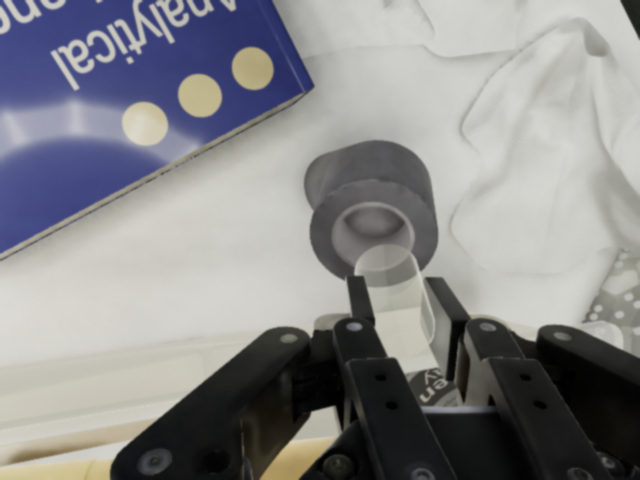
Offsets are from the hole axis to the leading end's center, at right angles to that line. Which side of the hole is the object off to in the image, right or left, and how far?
Right, 6 mm
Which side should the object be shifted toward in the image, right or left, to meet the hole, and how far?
Left, 6 mm
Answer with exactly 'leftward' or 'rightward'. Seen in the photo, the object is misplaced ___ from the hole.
rightward
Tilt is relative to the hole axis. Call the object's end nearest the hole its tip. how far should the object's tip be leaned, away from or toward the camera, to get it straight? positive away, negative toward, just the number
-3°
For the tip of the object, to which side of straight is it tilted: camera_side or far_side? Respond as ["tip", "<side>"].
["tip", "far_side"]
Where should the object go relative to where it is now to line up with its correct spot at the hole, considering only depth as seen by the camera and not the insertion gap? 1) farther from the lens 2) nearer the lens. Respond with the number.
2
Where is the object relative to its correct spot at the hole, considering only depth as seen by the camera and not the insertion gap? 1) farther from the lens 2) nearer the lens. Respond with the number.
1
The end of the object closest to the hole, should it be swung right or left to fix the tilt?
It should be swung right.
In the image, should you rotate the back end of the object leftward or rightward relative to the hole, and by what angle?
Leftward, 8°
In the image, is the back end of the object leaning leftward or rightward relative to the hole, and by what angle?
Rightward, 8°
